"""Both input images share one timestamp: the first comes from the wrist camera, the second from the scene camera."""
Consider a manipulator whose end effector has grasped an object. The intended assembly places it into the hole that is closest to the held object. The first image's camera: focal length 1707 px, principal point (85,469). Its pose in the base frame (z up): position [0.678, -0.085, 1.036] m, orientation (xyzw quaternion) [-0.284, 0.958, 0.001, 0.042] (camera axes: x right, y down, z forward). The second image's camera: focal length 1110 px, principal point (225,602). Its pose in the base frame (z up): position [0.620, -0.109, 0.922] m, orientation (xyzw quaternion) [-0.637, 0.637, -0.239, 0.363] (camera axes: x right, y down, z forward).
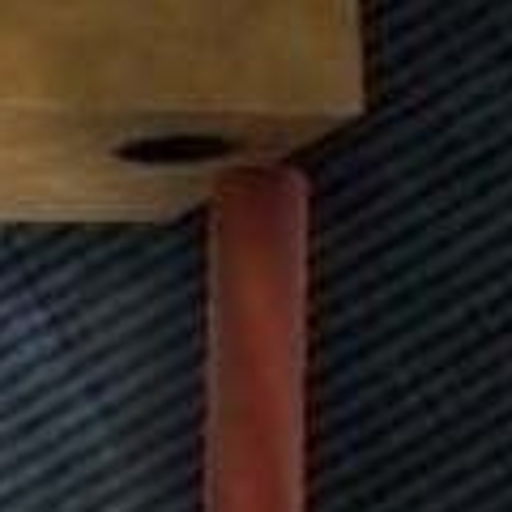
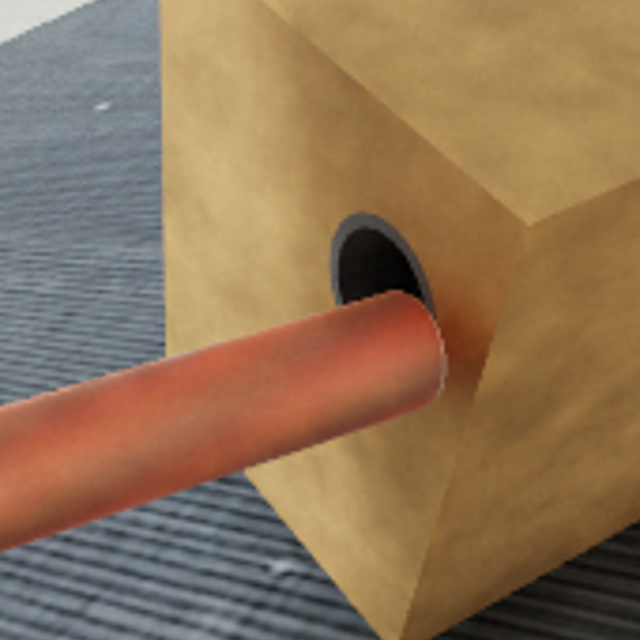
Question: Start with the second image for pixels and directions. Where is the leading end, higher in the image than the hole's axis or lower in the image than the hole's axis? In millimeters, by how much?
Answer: lower, 4.1 mm
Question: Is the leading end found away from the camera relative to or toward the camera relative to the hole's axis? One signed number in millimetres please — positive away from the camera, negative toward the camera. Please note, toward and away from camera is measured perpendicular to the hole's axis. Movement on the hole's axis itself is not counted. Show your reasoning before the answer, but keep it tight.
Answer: The second image: leading end at (411,349), hole at (380,299)
The first image: leading end at (258,177), hole at (178,150)
Let g be the gap along the axis, d the offset away from the second image's camera, and s the offset downward in the second image
s ≈ 4.1 mm
In the second image it looks -0.8 mm out along the axis: 0.85 g + 0.53 d - 0.01 s = -0.8
In the first image it looks 6.9 mm across the axis (right is positive): -0.85 d + 0.53 s = 6.9
Solving: g = 2.6 mm, d = -5.6 mm
Final answer: -5.6
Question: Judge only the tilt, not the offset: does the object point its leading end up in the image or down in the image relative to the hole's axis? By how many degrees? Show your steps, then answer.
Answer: Leading end at (411,349)
20 mm back along its center line: (147,433)
If it were straight, that would be at (161,463)
The difference has a component of 33.4 px up in the image
At about 16.07 px/mm, that's 33.4 / 16.07 = 2.1 mm
Its tail end leans asin(2.1 / 20) = 6° that way, so its leading end points down in the image
Final answer: down, 6°
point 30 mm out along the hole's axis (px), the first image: (195,490)
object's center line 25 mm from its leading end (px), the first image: (254,458)
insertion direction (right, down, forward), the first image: [-0.05, -1.00, 0.03]
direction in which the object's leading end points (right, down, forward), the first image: [0.03, -0.99, 0.10]
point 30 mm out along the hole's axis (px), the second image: (12,459)
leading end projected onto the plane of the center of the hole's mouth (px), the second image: (442,335)
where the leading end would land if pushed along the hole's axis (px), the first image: (257,146)
